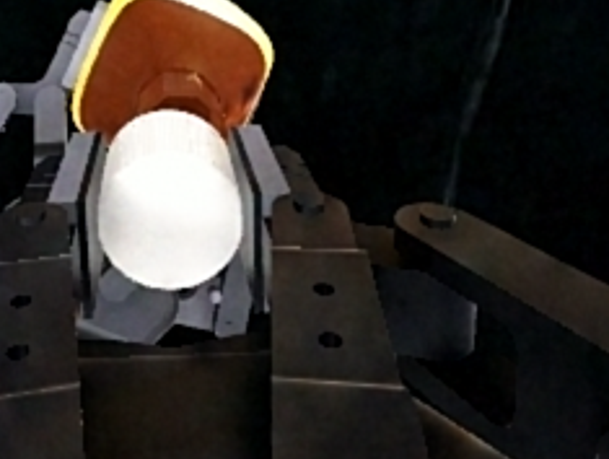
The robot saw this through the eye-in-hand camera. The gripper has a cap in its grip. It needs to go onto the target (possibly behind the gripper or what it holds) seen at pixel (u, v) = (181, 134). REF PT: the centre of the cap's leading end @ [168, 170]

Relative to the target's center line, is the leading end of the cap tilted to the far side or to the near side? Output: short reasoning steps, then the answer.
Leading end at [168, 170]
20 mm back along its center line: [170, 211]
If it were straight, that would be at [170, 204]
The difference has a component of 6.5 px to the far side
At about 4.79 px/mm, that's 6.5 / 4.79 = 1.4 mm
Its rear end leans asin(1.4 / 20) = 4° that way, so its leading end points to the near side
Answer: Near side

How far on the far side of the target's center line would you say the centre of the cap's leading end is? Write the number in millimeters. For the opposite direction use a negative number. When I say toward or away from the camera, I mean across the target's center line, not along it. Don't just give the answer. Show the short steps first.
Leading end at [168, 170], target at [181, 134]
Gap along the axis ≈ 14.8 mm
Pushed straight on, it lands at [166, 150]
Its miss has a component of 14.4 px to the far side
Scale that way ≈ 3.88 px/mm
Offset = 14.4 / 3.88 = 3.7 mm
Answer: 3.7

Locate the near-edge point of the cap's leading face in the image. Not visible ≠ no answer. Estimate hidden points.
[160, 110]

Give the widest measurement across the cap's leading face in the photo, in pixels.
126

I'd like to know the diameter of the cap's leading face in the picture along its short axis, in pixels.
119

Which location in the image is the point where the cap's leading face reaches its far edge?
[175, 228]

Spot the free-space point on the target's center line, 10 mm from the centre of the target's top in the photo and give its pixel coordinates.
[183, 146]
